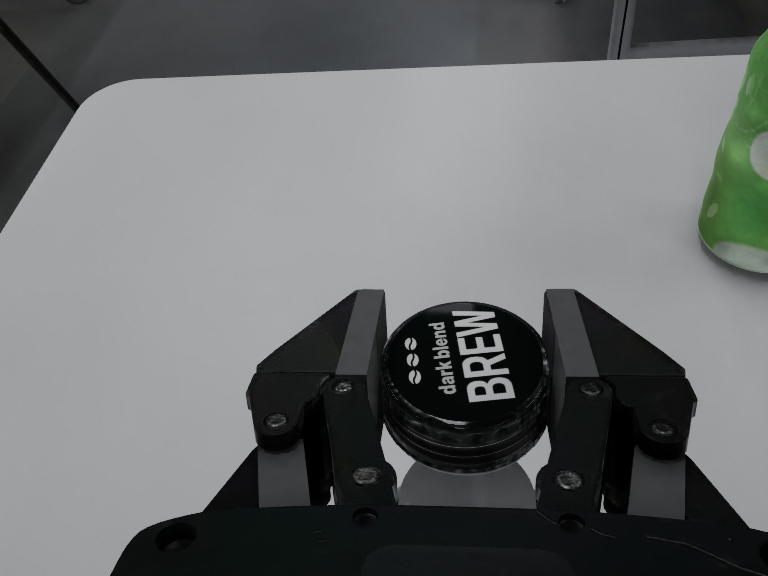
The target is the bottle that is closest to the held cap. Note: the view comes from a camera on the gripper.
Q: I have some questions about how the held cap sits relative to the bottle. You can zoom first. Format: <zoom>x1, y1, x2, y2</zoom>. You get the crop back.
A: <zoom>300, 210, 640, 550</zoom>
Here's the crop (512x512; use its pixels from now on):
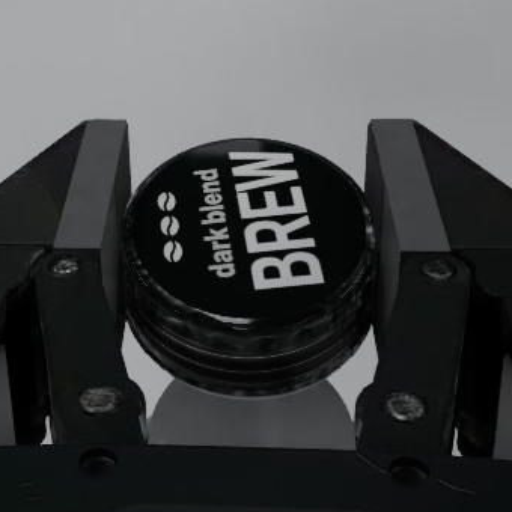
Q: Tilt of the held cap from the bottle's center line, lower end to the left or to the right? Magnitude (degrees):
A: 1° left
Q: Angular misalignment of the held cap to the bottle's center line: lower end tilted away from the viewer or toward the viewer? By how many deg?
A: 4° toward
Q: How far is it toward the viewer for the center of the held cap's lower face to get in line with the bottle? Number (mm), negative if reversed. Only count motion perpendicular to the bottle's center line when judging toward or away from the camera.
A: 12
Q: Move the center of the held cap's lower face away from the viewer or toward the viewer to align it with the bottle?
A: Toward
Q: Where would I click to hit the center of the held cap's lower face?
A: (247, 297)
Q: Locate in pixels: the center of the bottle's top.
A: (250, 438)
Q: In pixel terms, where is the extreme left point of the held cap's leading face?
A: (125, 299)
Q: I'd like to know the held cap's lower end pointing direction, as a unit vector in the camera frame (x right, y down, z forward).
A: [0.08, 0.72, 0.69]
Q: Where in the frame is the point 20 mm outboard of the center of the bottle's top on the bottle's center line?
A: (248, 376)
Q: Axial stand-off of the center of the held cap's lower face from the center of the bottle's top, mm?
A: 23 mm
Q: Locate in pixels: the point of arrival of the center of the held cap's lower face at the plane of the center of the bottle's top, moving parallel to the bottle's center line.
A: (250, 371)
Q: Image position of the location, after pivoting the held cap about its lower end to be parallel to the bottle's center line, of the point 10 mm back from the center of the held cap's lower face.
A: (246, 260)
